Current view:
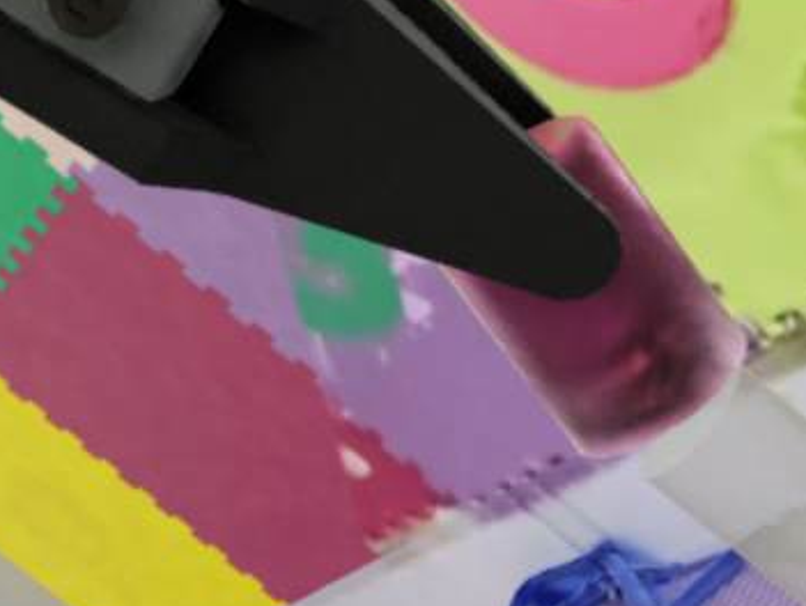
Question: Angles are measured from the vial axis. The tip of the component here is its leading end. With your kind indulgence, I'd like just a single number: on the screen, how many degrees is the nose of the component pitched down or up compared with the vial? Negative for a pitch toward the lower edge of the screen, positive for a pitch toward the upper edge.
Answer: -14°
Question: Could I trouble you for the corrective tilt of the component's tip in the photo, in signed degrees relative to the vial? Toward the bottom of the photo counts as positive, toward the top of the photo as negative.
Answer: -14°
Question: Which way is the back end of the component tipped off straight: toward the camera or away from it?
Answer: The back end is tipped toward the camera.
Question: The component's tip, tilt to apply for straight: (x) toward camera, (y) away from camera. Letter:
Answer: x
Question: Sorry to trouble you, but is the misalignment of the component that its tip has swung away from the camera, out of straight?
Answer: Yes
